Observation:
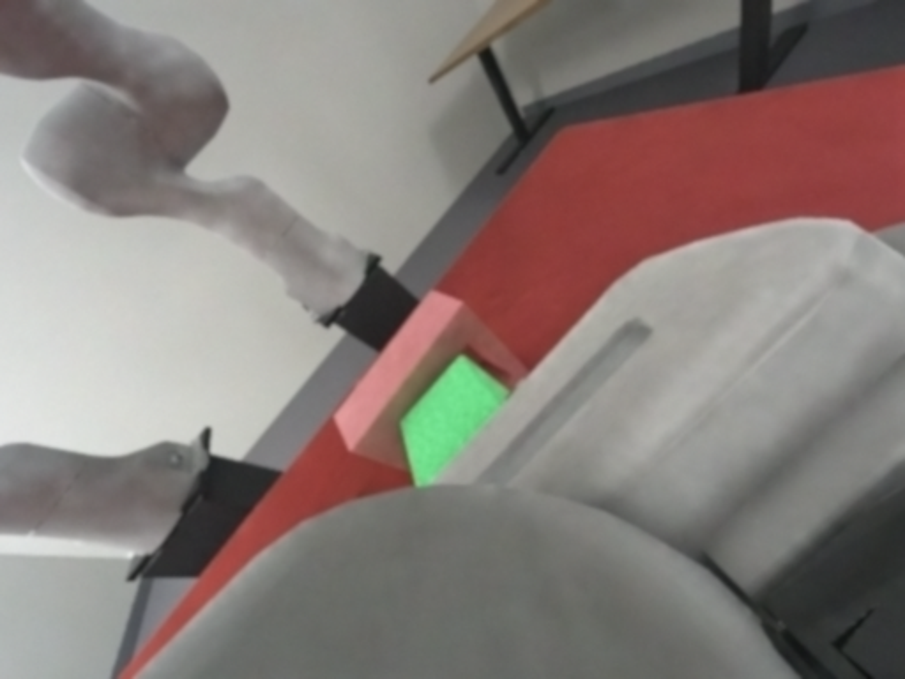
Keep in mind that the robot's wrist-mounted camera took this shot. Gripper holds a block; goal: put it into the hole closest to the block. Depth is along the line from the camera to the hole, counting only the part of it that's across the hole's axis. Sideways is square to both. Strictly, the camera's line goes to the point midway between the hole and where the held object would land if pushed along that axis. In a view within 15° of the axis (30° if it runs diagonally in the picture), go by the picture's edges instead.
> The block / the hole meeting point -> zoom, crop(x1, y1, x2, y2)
crop(330, 340, 560, 570)
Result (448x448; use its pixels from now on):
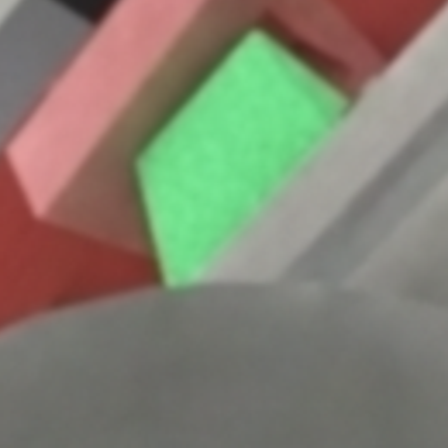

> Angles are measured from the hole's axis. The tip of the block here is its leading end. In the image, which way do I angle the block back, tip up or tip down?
Tip down

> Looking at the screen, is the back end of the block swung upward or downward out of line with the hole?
downward

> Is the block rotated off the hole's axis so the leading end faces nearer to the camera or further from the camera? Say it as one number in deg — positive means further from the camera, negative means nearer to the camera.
10

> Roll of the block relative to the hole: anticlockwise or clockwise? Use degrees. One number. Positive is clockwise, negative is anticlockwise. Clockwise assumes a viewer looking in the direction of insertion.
-2

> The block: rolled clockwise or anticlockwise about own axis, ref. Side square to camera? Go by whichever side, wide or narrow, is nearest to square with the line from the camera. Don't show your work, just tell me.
anticlockwise

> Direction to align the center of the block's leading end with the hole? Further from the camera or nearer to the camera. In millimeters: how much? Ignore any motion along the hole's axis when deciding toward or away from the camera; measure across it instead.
further, 7.9 mm
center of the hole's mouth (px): [272, 99]
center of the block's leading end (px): [254, 135]
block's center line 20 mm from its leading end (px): [276, 173]
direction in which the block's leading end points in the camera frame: [-0.31, -0.38, 0.87]
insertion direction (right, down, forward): [-0.55, -0.32, 0.77]
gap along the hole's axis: 10.8 mm
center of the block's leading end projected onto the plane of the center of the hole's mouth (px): [236, 119]
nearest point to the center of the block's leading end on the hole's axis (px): [290, 113]
